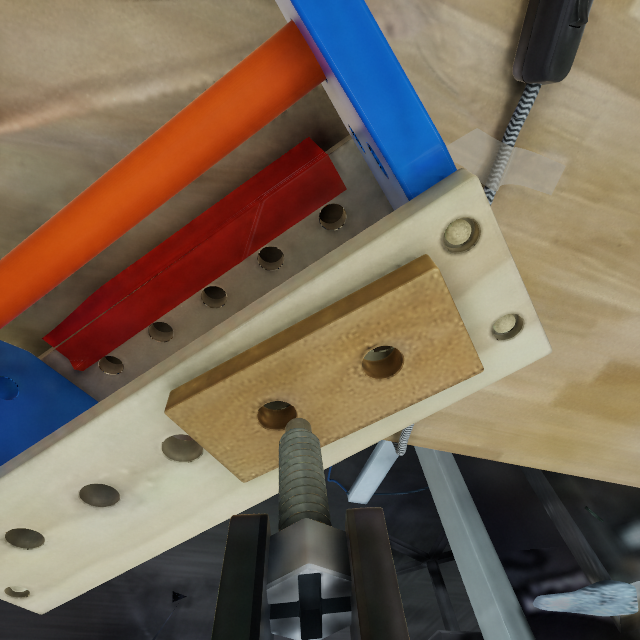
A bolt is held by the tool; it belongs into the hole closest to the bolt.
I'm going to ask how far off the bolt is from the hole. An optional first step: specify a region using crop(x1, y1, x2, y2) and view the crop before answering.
crop(180, 380, 430, 630)
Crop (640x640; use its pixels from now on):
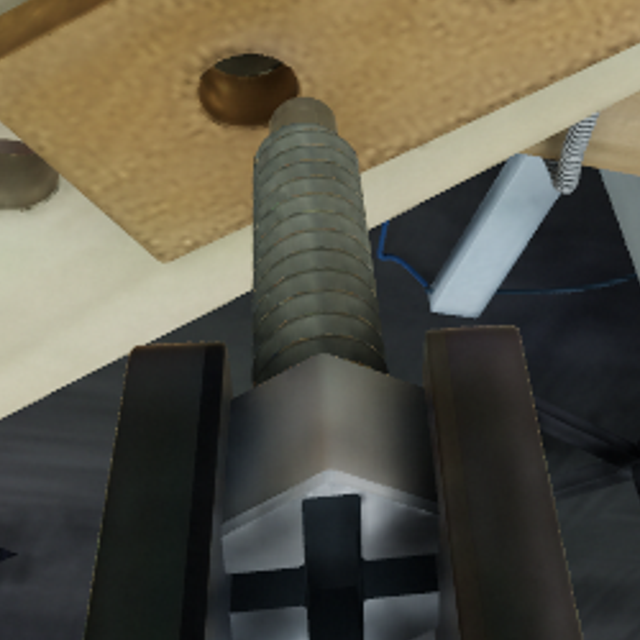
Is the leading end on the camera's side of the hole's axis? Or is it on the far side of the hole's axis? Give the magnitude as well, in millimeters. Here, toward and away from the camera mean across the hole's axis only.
5.7 mm to the camera's side
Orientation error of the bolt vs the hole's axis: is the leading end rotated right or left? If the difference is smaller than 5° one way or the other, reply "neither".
neither
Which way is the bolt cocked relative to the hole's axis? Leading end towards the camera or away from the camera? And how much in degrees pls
11° away
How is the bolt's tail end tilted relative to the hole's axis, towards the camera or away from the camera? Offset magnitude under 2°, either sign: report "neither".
towards
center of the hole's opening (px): (248, 93)
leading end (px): (302, 122)
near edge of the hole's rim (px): (246, 55)
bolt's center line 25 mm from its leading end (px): (314, 290)
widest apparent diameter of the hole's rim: 101 px
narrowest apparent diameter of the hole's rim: 73 px
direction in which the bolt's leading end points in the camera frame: [-0.09, -0.36, 0.93]
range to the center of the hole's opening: 13.5 cm
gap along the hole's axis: 10.7 mm
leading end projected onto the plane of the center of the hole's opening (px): (297, 54)
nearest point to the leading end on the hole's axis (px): (250, 162)
